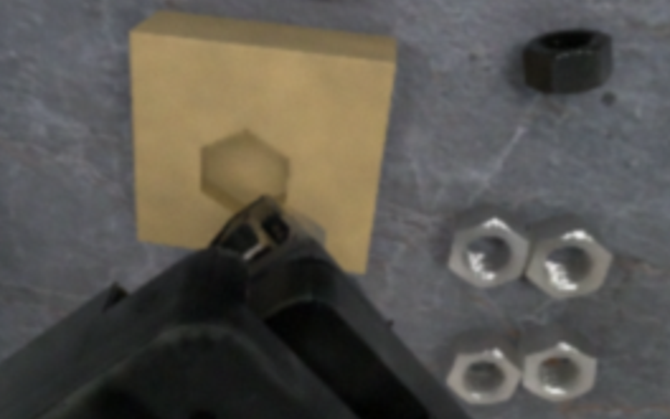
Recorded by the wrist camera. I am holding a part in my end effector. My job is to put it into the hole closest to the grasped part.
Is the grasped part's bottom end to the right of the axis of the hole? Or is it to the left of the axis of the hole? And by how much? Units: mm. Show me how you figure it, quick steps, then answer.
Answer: Leading end at (284, 239), hole at (243, 175)
Gap along the axis ≈ 16.3 mm
Pushed straight in, it lands at (293, 209)
Its miss has a component of 58.1 px to the right
Scale that way ≈ 3.32 px/mm
Offset = 58.1 / 3.32 = 17.5 mm
So: Right, 17.5 mm

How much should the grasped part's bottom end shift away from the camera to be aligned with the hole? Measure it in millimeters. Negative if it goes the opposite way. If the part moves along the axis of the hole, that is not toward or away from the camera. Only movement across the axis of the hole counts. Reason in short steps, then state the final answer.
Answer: Leading end at (284, 239), hole at (243, 175)
Gap along the axis ≈ 16.3 mm
Pushed straight in, it lands at (293, 209)
Its miss has a component of 14.8 px further from the camera
Scale that way ≈ 2.84 px/mm
Offset = 14.8 / 2.84 = 5.2 mm
So: -5.2

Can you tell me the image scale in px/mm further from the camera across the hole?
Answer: 2.9

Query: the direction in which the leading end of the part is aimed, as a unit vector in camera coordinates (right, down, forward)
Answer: [0.18, -0.53, 0.83]
